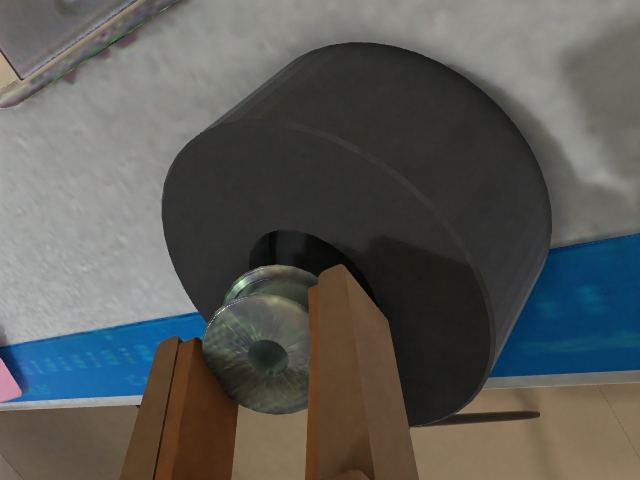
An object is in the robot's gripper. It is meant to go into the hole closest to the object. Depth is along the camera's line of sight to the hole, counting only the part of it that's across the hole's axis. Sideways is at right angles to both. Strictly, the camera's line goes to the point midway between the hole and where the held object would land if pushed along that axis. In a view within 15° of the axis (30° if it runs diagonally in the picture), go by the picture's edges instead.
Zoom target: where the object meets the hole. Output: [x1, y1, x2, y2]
[140, 140, 430, 430]
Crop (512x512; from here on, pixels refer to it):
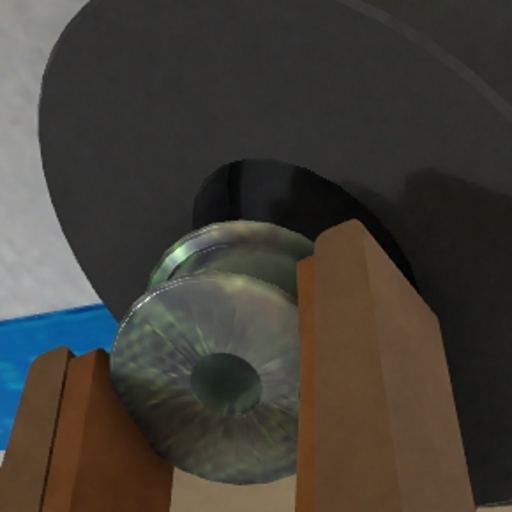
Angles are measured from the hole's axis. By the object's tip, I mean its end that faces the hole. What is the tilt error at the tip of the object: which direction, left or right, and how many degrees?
Left, 8°
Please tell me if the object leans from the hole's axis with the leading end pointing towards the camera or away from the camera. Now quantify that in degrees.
23° away
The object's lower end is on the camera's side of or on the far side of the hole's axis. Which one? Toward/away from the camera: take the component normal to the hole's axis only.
camera's side
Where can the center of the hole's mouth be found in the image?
(302, 267)
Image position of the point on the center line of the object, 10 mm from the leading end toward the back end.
(227, 380)
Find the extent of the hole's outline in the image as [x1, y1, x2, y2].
[191, 158, 420, 369]
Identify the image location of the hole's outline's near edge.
(358, 199)
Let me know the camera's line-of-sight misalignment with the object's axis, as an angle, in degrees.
33
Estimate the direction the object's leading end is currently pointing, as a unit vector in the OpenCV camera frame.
[0.18, -0.40, 0.90]
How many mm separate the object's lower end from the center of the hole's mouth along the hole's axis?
8.8 mm
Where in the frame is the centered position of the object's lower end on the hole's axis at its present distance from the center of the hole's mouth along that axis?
(254, 326)
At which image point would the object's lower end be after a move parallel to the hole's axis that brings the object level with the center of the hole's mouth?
(302, 262)
